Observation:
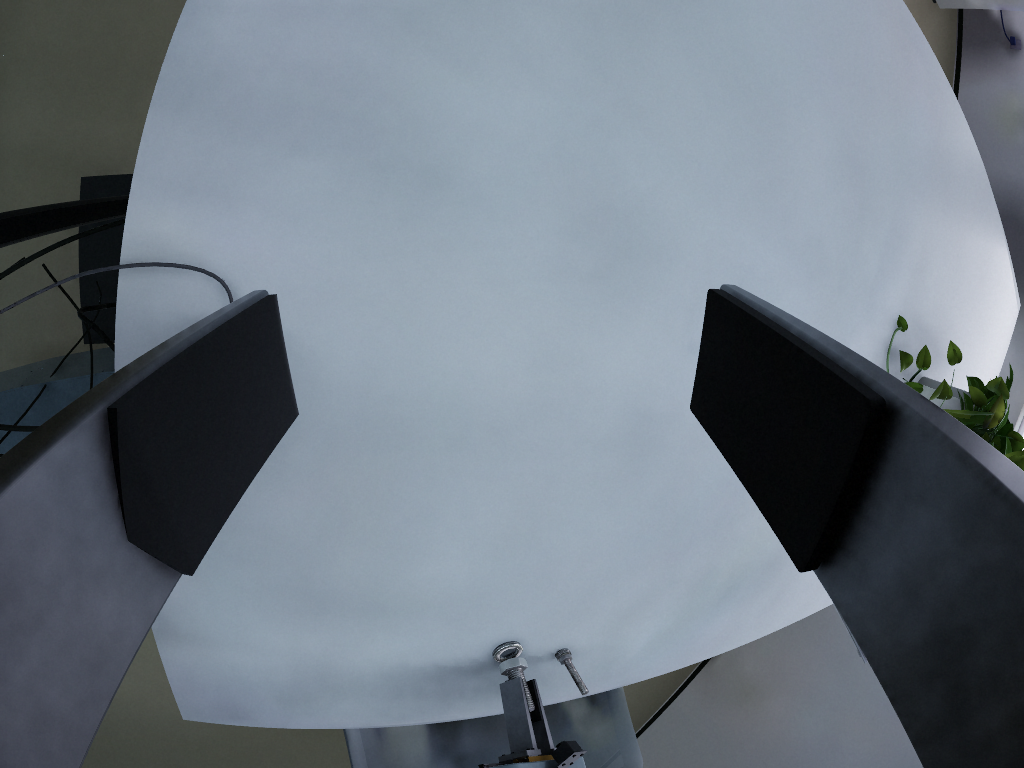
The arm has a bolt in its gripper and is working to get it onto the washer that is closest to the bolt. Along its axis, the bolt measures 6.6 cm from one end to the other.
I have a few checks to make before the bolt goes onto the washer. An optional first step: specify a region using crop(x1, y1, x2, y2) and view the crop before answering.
crop(460, 610, 560, 710)
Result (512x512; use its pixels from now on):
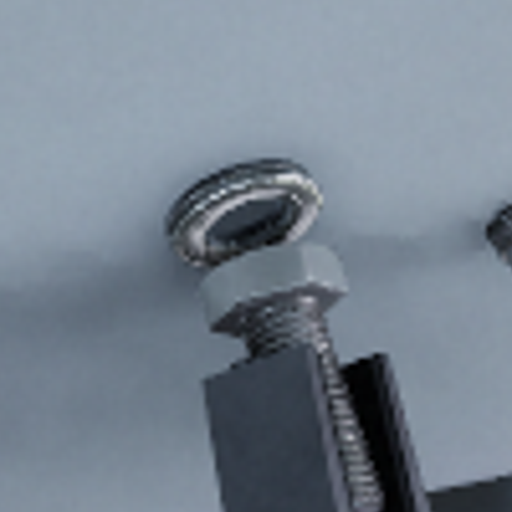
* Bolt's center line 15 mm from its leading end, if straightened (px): x=288, y=317
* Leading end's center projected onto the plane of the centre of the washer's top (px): x=259, y=255
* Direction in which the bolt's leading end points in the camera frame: [-0.27, -0.56, 0.79]
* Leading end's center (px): x=264, y=267
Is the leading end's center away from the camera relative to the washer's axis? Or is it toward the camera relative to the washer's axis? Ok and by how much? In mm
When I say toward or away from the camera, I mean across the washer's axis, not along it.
Hard to tell from this view: somewhere between 13 mm away and 24 mm away. A closer look or another angle would help.
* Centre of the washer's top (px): x=249, y=225
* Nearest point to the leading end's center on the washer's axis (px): x=255, y=237
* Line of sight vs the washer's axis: 60°
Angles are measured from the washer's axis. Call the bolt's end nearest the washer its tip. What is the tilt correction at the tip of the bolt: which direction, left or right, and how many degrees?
Left, 7°
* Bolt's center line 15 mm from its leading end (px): x=282, y=323
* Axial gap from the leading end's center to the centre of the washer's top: 4 mm
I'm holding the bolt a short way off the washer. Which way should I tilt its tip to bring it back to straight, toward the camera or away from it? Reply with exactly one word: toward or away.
away
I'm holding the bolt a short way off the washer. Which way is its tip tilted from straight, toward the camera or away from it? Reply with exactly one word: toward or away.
toward
